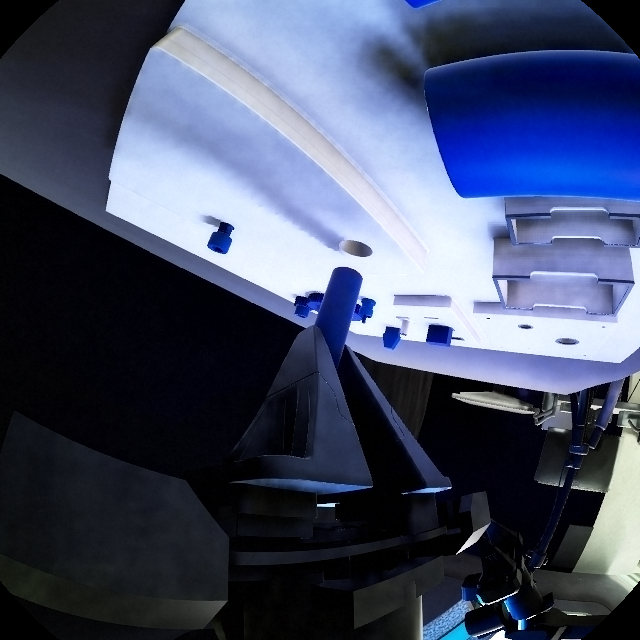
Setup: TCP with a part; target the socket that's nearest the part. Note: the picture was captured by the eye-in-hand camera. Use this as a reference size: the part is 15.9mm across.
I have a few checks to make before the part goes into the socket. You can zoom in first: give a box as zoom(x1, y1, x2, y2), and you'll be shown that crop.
zoom(240, 200, 430, 390)
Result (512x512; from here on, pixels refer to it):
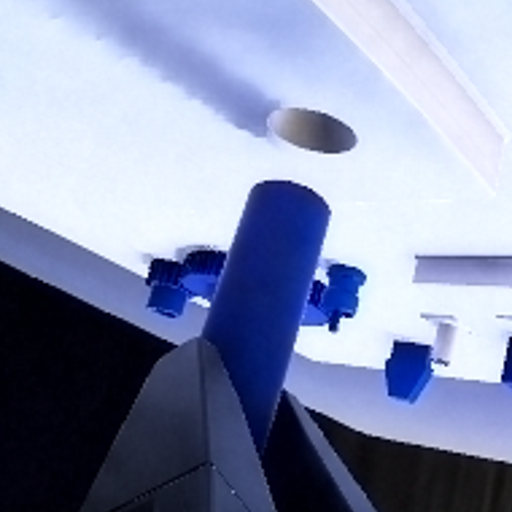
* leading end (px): (290, 203)
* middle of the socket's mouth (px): (312, 132)
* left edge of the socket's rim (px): (267, 120)
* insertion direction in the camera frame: [0.27, -0.95, 0.18]
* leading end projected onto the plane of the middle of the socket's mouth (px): (306, 143)
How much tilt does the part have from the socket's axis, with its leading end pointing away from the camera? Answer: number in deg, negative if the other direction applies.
11
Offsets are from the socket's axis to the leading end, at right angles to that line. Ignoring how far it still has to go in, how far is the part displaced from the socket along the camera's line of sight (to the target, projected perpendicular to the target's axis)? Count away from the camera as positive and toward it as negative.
+5.6 mm
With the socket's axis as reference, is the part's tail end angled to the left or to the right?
left
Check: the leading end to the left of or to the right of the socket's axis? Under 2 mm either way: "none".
none
